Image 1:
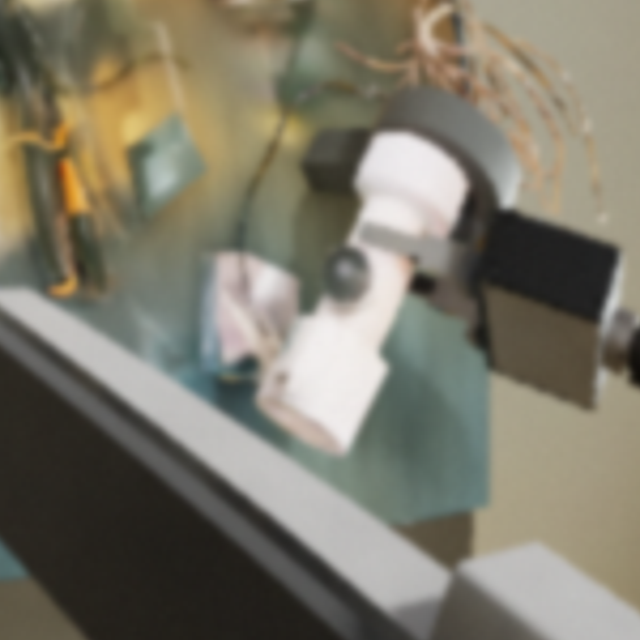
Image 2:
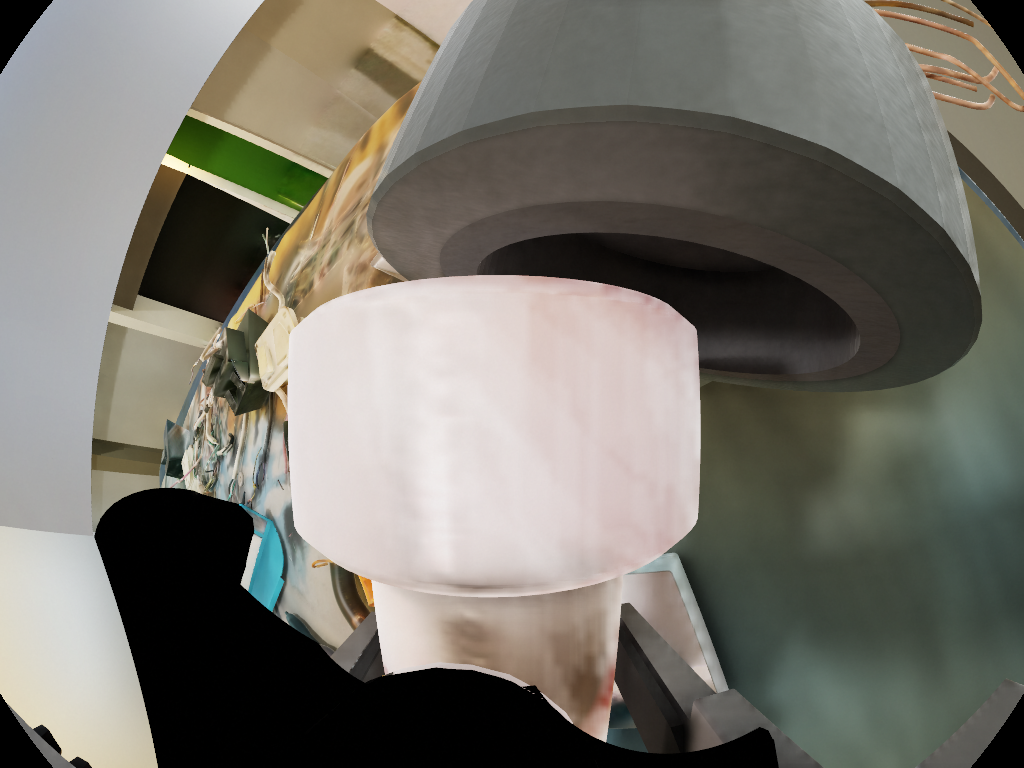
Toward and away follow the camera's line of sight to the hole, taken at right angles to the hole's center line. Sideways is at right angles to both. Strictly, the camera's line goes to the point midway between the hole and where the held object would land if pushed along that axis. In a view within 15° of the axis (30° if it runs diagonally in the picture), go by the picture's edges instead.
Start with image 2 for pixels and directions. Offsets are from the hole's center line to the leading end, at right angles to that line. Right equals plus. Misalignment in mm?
-31.7 mm
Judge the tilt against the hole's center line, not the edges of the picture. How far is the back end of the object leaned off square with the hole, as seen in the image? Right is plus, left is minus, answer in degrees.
14.2°
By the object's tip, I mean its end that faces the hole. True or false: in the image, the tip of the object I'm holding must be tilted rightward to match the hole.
True
